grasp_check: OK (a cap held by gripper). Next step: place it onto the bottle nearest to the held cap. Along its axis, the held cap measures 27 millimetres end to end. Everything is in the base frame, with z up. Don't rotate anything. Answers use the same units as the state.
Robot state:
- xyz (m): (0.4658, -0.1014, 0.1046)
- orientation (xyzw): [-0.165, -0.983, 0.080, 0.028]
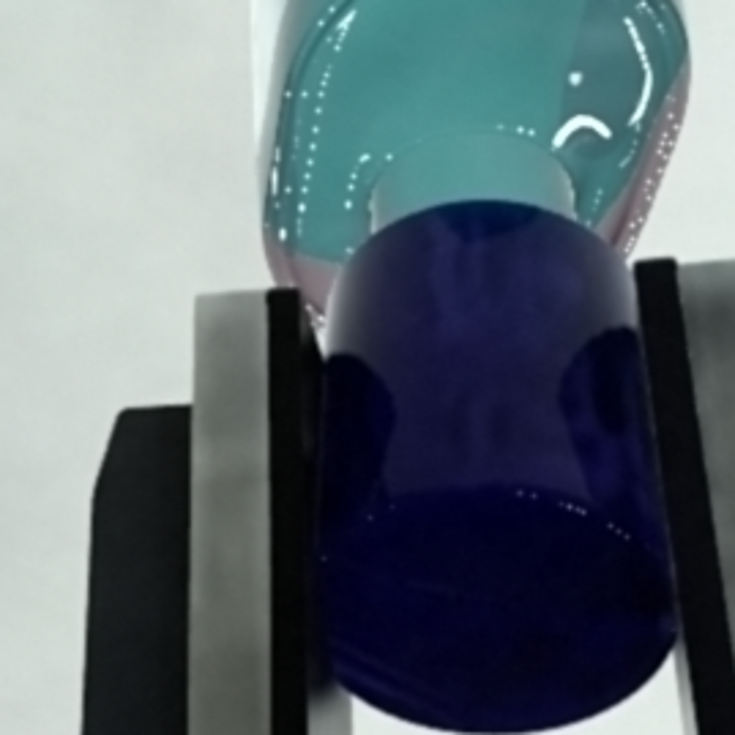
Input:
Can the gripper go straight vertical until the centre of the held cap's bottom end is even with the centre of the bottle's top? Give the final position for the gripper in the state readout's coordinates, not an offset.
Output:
(0.4658, -0.1014, 0.0922)
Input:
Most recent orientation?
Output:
[-0.165, -0.983, 0.080, 0.028]
